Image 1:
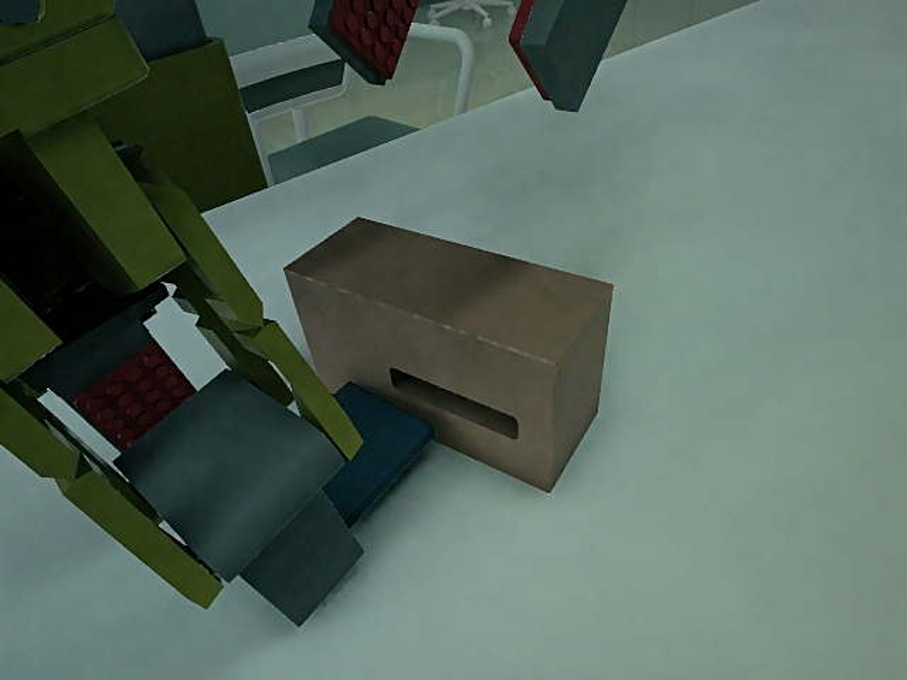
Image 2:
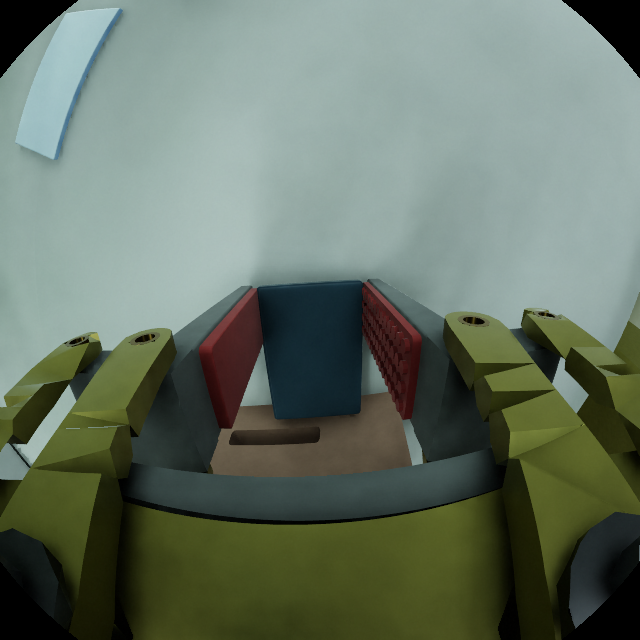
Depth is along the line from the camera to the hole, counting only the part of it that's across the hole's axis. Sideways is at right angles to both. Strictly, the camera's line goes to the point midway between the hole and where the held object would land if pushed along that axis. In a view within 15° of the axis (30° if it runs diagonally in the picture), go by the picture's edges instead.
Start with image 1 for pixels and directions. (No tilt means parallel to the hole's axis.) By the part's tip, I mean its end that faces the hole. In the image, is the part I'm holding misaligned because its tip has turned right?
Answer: Yes
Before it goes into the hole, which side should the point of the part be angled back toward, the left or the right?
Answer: It should be angled back toward the left.
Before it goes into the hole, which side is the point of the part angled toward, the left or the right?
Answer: It's angled toward the right.
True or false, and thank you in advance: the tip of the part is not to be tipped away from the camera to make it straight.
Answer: False
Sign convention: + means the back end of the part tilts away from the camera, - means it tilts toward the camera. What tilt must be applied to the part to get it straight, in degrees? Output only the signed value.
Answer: -10.2
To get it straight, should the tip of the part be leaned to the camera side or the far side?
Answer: Lean it 10.2° to the far side.
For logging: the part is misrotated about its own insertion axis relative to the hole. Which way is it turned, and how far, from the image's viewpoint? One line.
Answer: counterclockwise 6.7 degrees
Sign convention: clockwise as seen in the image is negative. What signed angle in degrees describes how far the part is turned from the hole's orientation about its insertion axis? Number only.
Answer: 6.7
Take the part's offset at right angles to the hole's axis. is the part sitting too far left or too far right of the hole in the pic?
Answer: too far left
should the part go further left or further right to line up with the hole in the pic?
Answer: further right
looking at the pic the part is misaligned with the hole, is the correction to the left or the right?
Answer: to the right
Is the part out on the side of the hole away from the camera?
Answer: Yes
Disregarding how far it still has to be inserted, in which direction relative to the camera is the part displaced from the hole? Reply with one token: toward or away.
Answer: away
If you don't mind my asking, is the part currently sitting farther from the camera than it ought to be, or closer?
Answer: farther
